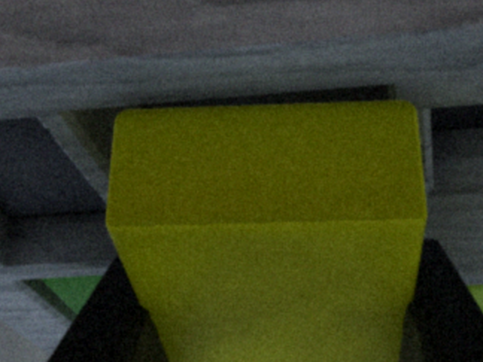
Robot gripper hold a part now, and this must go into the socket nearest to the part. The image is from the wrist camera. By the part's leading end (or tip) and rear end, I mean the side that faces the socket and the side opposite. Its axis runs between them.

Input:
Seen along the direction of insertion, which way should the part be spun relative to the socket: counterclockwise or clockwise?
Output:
It should be spun counterclockwise.
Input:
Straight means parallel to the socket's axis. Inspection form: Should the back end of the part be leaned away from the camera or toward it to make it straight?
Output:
The back end should be leaned 4.9° away from the camera.
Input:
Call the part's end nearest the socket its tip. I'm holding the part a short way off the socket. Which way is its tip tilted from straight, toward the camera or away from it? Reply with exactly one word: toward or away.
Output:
away
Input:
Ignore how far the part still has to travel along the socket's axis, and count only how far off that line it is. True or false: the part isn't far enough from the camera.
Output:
True
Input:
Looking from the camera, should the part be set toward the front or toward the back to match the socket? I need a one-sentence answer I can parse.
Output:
It should be set toward the back.
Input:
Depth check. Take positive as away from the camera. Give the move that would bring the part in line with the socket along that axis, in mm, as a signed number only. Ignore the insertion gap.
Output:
+3.0
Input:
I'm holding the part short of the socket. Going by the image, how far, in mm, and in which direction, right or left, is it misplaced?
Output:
0.7 mm, right
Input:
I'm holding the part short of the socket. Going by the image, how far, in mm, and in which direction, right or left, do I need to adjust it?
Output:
0.7 mm, left
